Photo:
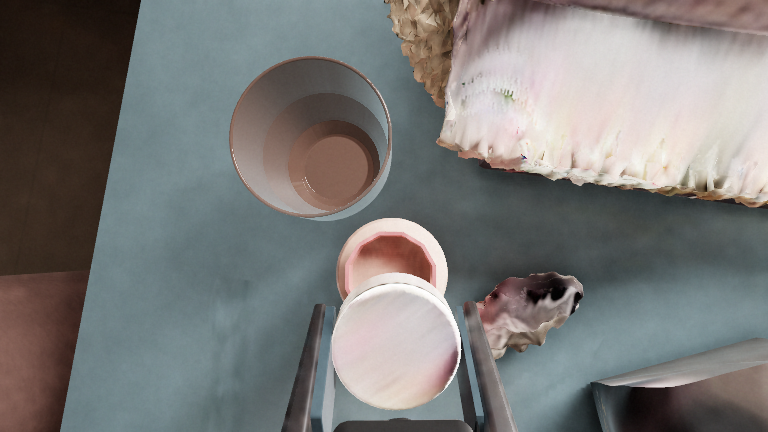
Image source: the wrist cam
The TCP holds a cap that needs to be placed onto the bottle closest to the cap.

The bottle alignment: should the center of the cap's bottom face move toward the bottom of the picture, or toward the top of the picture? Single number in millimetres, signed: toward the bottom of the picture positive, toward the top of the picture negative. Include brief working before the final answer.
Leading end at [395, 328], bottle at [390, 276]
Gap along the axis ≈ 11.2 mm
Pushed straight on, it lands at [395, 323]
Its miss has a component of 46.9 px toward the bottom of the picture
Scale that way ≈ 2.69 px/mm
Offset = 46.9 / 2.69 = 17.4 mm
=> -17.4
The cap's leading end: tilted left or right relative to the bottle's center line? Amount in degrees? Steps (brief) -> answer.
Leading end at [395, 328]
10 mm back along its center line: [395, 339]
If it were straight, that would be at [394, 333]
The difference has a component of 1.0 px right
At about 3.03 px/mm, that's 1.0 / 3.03 = 0.3 mm
Its rear end leans asin(0.3 / 10) = 2° that way, so its leading end points left
=> 2° left
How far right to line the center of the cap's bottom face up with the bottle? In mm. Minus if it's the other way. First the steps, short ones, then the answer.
Leading end at [395, 328], bottle at [390, 276]
Gap along the axis ≈ 11.2 mm
Pushed straight on, it lands at [395, 323]
Its miss has a component of 4.6 px right
Scale that way ≈ 2.67 px/mm
Offset = 4.6 / 2.67 = 1.7 mm
=> -1.7
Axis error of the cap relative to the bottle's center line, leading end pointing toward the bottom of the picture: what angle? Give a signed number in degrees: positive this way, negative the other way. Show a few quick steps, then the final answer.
Leading end at [395, 328]
10 mm back along its center line: [395, 339]
If it were straight, that would be at [394, 333]
The difference has a component of 6.0 px toward the bottom of the picture
At about 3.07 px/mm, that's 6.0 / 3.07 = 2.0 mm
Its rear end leans asin(2.0 / 10) = 12° that way, so its leading end points toward the top of the picture
=> -12
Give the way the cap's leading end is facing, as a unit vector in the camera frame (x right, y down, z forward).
[0.00, -0.13, 0.99]
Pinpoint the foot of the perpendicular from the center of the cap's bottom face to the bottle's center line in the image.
[390, 278]
